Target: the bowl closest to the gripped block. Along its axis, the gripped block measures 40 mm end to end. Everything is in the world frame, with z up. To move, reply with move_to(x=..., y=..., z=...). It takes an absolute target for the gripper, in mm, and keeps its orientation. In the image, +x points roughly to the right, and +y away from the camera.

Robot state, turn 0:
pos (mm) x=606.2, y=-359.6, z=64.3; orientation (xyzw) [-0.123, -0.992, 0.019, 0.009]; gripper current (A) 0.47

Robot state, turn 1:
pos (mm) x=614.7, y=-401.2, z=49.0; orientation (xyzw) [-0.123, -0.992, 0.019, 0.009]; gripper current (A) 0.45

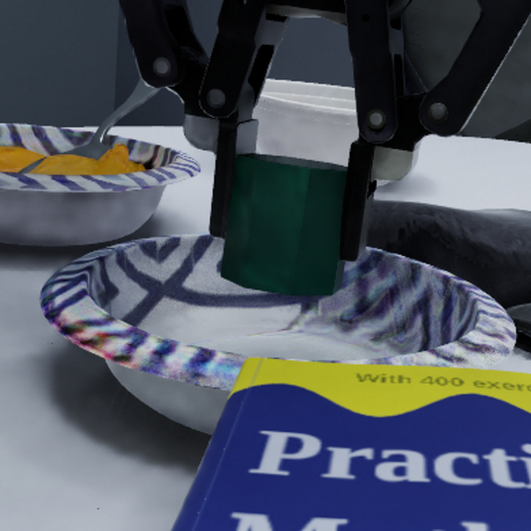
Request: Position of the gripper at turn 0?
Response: x=606.2, y=-359.6, z=64.3

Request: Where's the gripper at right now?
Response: x=614.7, y=-401.2, z=49.0

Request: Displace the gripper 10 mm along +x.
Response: move_to(x=624.7, y=-401.2, z=49.0)

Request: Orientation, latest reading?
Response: [-0.123, -0.992, 0.019, 0.009]
